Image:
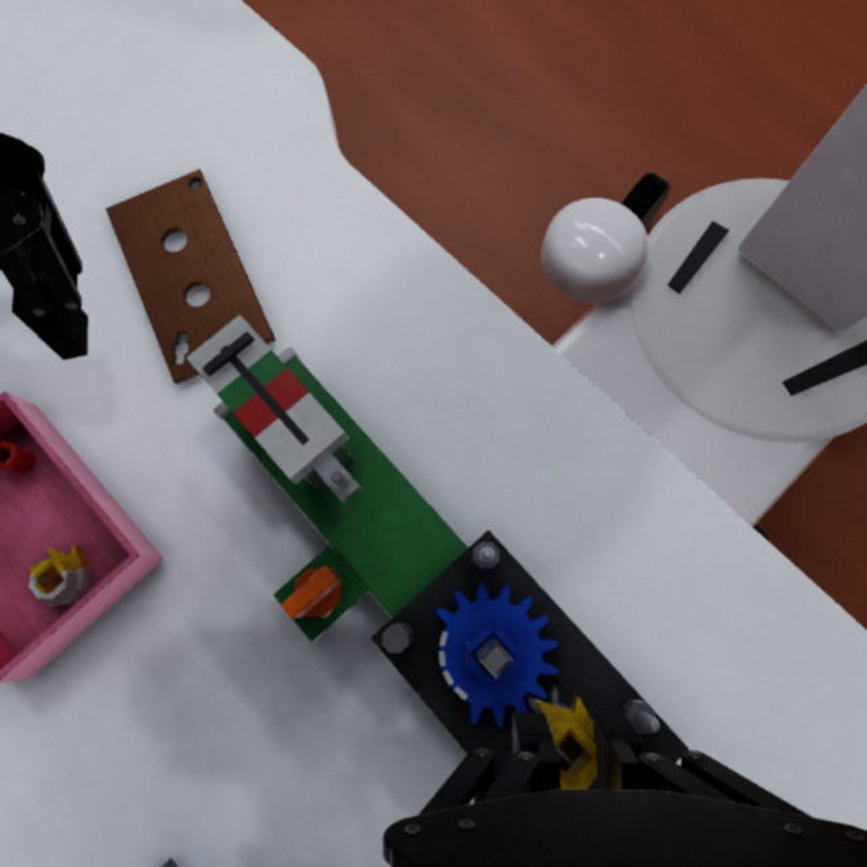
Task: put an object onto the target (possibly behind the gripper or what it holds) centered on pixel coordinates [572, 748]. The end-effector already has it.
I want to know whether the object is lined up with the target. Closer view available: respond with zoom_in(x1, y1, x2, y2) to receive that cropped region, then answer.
zoom_in(460, 677, 650, 867)
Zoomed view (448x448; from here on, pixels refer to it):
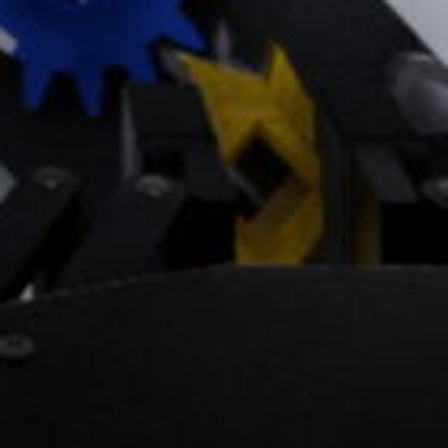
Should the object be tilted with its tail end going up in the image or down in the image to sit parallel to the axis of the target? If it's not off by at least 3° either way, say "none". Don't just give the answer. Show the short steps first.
Leading end at (243, 167)
10 mm back along its center line: (256, 185)
If it were straight, that would be at (256, 185)
The difference has a component of 0.2 px up in the image
At about 9.17 px/mm, that's 0.2 / 9.17 = 0.0 mm
Its tail end leans asin(0.0 / 10) = 0° that way
Answer: none
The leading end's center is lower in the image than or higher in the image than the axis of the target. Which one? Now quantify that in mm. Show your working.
Leading end at (243, 167), target at (265, 168)
Gap along the axis ≈ 2.0 mm
Pushed straight on, it lands at (240, 164)
Its miss has a component of 3.7 px up in the image
Scale that way ≈ 8.62 px/mm
Offset = 3.7 / 8.62 = 0.4 mm
Answer: higher, 0.4 mm
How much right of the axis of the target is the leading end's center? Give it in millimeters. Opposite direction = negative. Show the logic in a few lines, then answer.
Leading end at (243, 167), target at (265, 168)
Gap along the axis ≈ 2.0 mm
Pushed straight on, it lands at (240, 164)
Its miss has a component of 24.3 px left
Scale that way ≈ 8.0 px/mm
Offset = 24.3 / 8.0 = 3.0 mm
Answer: -3.0
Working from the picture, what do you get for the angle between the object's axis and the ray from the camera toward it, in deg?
14°
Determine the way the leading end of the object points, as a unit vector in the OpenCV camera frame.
[0.03, 0.24, 0.97]
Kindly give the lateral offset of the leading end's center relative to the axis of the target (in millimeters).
3.1 mm
